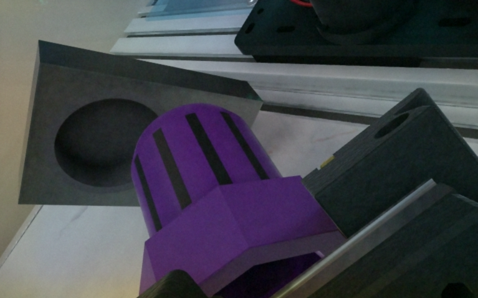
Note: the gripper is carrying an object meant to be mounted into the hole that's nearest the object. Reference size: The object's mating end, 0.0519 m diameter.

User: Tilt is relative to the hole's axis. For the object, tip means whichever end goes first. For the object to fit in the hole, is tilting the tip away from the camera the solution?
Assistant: Yes
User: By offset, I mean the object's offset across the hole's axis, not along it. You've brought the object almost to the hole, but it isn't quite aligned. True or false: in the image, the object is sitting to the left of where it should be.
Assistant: False
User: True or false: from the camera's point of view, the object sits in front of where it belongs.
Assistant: True
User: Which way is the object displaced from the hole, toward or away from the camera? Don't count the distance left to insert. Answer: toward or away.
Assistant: toward
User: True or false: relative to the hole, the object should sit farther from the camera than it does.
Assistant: True
